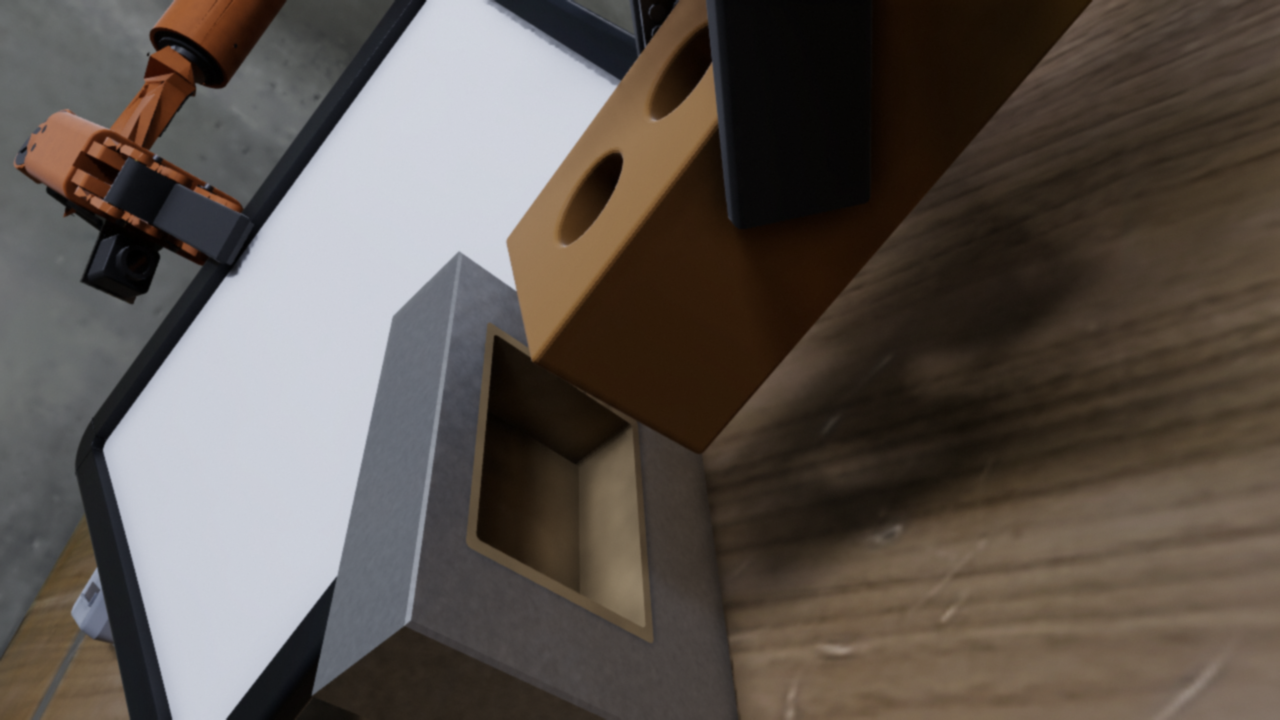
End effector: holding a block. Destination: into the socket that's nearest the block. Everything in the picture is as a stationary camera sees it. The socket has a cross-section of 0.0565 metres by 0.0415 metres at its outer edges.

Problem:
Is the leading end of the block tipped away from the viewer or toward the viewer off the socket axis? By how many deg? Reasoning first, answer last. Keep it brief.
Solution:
If it were straight, the block would be seen about 63° from end-on
It's seen about 73° from end-on
Its back end leans 73 - 63 = 10° away from the viewer, so its leading end points toward the viewer
=> 10° toward

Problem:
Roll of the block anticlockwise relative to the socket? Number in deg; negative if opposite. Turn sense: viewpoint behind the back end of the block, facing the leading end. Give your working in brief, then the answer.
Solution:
Across its leading end, its midline runs from [515, 295] to [668, 385]
Matched to the socket, that would run from [515, 296] to [668, 384]
So it's rolled about 1° clockwise
=> -1

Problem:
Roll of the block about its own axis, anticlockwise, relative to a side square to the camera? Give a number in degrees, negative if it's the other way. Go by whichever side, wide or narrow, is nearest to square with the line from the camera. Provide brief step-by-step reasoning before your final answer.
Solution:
Across its leading end, its midline runs from [515, 295] to [668, 385]
Square to the camera, that would run from [518, 282] to [670, 401]
So it's rolled about 24° anticlockwise
=> 24

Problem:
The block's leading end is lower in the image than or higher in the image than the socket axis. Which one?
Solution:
Higher

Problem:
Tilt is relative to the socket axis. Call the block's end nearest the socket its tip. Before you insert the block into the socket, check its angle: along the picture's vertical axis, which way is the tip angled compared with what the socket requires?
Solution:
Down

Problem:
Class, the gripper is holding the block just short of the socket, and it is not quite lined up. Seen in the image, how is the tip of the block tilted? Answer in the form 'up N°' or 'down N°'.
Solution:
down 12°

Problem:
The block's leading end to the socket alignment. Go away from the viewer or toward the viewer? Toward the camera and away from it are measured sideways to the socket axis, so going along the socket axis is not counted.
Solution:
Away
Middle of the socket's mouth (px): [565, 473]
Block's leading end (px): [595, 342]
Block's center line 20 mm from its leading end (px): [657, 262]
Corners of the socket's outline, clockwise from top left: [494, 333], [632, 425], [645, 629], [475, 538]
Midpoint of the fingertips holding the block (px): [742, 161]
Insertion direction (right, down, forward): [-0.70, 0.57, 0.44]
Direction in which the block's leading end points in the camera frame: [-0.60, 0.75, 0.29]
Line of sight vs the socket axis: 57°
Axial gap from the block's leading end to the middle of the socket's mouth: 24.7 mm
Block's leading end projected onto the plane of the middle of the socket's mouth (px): [512, 411]
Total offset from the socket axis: 16.6 mm
